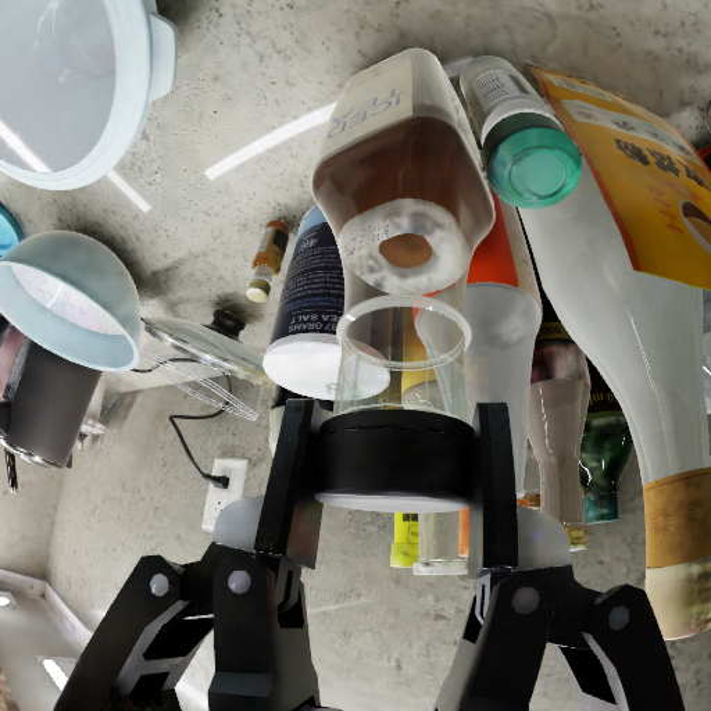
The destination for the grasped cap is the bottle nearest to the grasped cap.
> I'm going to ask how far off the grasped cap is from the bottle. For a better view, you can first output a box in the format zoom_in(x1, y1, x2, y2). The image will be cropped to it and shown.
zoom_in(310, 320, 540, 550)
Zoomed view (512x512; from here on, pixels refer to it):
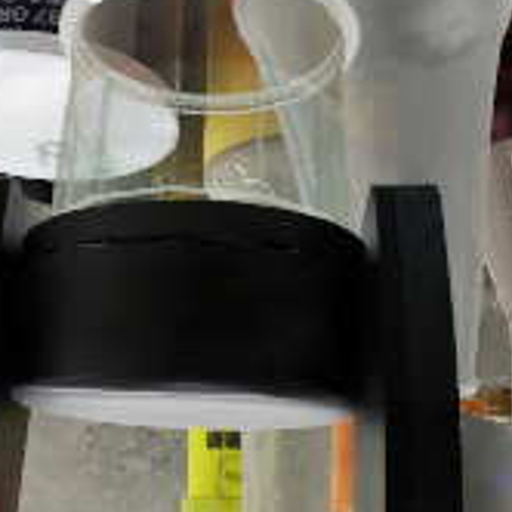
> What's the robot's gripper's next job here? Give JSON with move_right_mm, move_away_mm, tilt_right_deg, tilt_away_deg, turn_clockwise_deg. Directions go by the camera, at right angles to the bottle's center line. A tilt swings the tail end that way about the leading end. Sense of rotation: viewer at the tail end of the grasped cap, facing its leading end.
{"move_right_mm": 0.1, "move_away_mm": -0.1, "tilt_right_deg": -1, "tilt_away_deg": 0, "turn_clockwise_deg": 0}
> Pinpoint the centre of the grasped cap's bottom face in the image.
[195, 257]
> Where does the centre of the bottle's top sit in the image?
[197, 242]
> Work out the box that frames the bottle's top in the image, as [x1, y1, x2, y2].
[51, 185, 348, 282]
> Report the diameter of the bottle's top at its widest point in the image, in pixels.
297 px
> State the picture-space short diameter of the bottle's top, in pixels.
94 px
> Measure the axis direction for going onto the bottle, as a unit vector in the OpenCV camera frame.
[0.10, -0.87, 0.49]
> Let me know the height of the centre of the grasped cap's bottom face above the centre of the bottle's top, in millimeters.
2 mm
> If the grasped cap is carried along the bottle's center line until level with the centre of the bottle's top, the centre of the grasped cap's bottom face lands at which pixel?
[195, 242]
